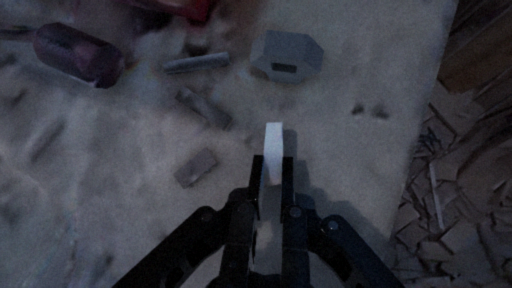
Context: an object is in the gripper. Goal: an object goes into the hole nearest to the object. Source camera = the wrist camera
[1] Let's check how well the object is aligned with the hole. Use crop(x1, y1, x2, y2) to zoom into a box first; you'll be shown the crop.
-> crop(190, 40, 360, 210)
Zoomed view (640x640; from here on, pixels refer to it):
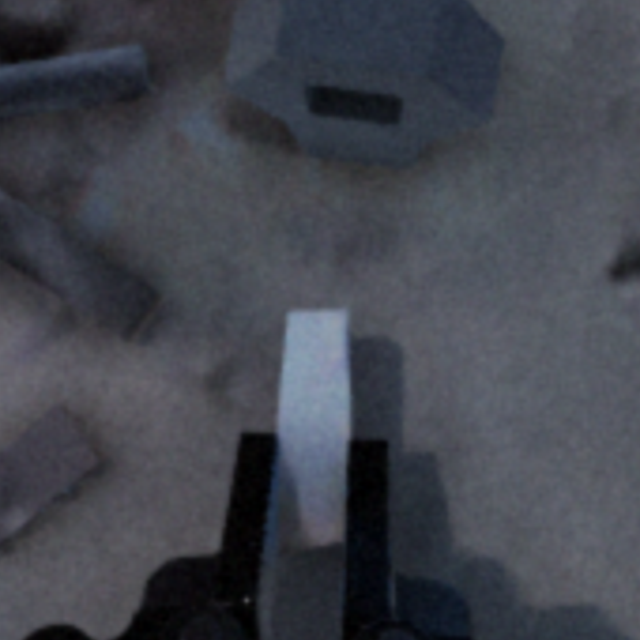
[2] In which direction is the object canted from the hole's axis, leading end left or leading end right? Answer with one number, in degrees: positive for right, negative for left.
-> -8
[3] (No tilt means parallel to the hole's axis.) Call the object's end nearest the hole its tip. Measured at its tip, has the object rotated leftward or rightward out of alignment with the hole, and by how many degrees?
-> Leftward, 8°
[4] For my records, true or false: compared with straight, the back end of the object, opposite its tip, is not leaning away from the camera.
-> False
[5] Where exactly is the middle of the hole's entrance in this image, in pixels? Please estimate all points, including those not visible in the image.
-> [353, 105]
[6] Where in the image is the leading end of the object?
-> [319, 307]
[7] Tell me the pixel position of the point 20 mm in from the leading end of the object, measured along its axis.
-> [315, 417]
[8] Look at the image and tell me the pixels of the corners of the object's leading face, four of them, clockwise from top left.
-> [287, 307], [291, 305], [348, 307], [349, 308]
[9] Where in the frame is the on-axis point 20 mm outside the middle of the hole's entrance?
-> [333, 217]
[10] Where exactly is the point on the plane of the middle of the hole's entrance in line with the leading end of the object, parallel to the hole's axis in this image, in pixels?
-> [354, 109]
